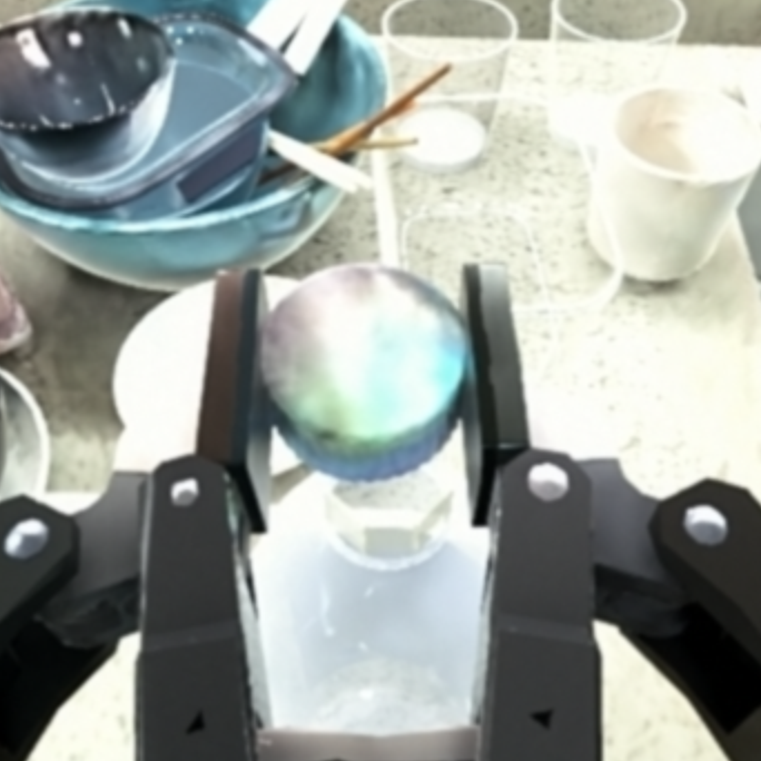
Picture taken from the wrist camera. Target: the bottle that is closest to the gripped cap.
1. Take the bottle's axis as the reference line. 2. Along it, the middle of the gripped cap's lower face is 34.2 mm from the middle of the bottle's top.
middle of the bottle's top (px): [387, 468]
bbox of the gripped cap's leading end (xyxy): [267, 310, 464, 483]
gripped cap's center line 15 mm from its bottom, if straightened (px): [364, 334]
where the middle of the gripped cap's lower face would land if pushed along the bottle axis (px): [368, 494]

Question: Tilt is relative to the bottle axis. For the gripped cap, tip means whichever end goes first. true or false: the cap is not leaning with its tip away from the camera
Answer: false

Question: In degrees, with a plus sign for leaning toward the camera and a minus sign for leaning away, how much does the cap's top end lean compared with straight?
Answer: +9°

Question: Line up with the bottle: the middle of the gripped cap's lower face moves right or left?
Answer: right

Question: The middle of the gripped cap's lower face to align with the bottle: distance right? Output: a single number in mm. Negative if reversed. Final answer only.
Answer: 4.0

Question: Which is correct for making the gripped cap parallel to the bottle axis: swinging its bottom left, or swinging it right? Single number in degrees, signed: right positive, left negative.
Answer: 0

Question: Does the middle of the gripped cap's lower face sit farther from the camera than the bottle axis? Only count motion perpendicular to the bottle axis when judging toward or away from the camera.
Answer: no

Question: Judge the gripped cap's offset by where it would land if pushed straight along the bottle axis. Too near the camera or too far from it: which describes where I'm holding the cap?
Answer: Too near the camera.
